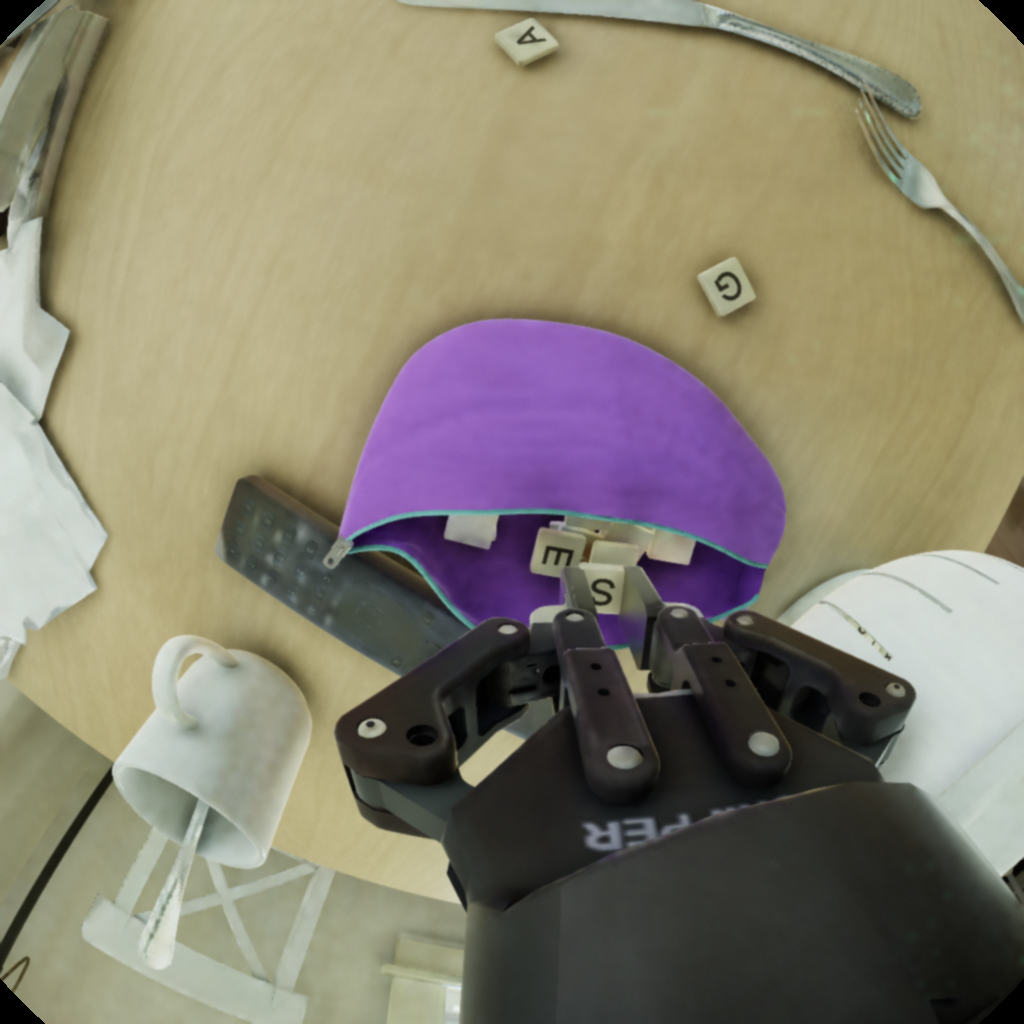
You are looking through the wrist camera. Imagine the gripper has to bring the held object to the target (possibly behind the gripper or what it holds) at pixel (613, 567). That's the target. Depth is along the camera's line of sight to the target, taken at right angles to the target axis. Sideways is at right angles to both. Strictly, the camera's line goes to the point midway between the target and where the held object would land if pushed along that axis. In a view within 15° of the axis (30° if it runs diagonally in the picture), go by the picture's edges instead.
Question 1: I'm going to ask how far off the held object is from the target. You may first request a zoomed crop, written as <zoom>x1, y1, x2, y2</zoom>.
<zoom>510, 510, 690, 690</zoom>
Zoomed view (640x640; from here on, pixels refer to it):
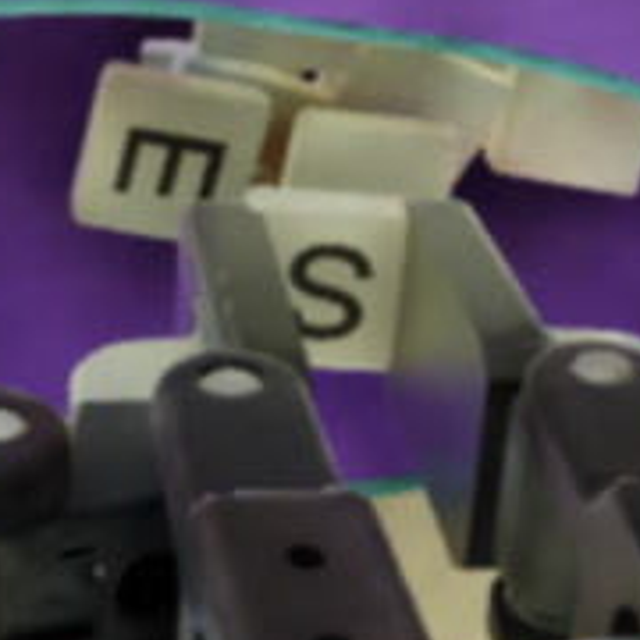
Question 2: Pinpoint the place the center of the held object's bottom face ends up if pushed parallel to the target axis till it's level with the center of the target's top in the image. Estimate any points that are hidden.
[297, 193]
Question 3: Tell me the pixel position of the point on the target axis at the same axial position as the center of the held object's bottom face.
[396, 282]
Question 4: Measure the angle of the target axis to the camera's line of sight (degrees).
31°
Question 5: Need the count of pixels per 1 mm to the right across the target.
8.9
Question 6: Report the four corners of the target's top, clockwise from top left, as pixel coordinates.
[302, 122], [466, 139], [428, 284], [270, 270]
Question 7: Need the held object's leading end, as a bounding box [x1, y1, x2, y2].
[216, 181, 426, 350]
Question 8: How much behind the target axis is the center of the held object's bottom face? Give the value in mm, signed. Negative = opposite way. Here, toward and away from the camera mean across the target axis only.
-4.6
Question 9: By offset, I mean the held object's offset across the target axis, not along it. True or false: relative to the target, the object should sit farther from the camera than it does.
True
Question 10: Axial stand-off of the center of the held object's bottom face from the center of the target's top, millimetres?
16.6 mm
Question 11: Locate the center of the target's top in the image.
[367, 206]
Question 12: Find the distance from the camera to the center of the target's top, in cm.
19.2 cm
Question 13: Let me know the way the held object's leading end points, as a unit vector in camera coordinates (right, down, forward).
[0.01, -0.38, 0.92]
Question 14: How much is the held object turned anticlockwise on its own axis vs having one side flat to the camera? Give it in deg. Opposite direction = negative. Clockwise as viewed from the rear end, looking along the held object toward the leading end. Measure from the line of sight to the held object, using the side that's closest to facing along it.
-24
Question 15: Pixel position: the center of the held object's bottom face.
[320, 269]
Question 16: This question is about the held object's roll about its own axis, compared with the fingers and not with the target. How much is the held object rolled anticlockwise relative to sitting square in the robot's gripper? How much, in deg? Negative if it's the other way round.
-5
